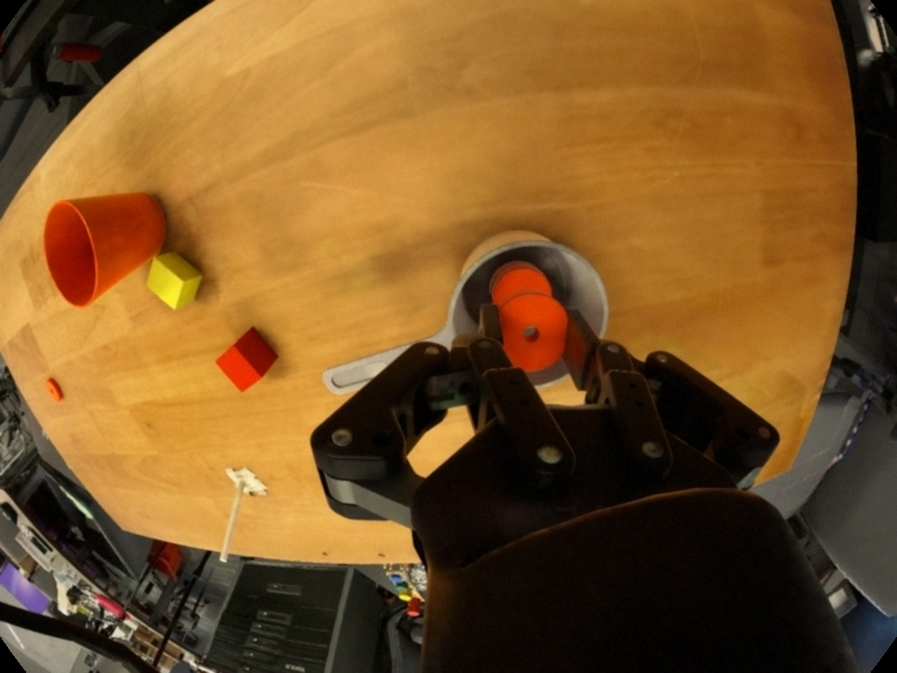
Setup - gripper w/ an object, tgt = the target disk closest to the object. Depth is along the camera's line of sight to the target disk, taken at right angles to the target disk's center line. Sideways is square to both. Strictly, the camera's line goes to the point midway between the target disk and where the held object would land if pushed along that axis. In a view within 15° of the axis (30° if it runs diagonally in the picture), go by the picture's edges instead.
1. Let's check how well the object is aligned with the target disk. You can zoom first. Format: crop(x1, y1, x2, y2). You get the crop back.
crop(420, 220, 620, 420)
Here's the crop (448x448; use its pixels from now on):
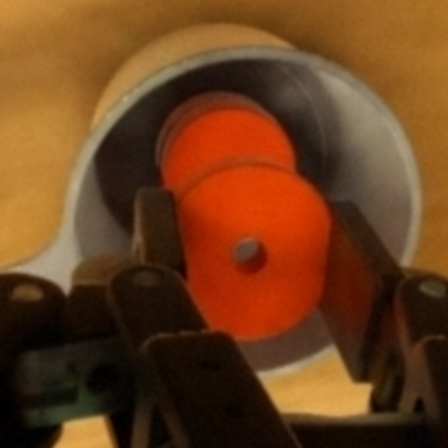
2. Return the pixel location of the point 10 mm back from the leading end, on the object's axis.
(251, 254)
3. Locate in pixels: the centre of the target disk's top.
(230, 173)
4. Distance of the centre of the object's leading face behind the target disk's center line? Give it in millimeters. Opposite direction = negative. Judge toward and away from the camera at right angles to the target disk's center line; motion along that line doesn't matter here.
-6.9
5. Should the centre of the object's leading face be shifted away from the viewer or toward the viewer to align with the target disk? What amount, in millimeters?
away, 6.9 mm
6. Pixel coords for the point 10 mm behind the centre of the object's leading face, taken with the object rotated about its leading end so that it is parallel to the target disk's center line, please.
(250, 263)
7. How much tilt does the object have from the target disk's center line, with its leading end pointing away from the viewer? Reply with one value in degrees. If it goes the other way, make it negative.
10
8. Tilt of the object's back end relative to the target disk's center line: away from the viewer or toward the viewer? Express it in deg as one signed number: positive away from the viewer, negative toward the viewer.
-10
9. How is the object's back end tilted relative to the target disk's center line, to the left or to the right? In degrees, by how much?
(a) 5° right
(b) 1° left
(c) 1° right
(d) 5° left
a
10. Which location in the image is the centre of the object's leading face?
(242, 242)
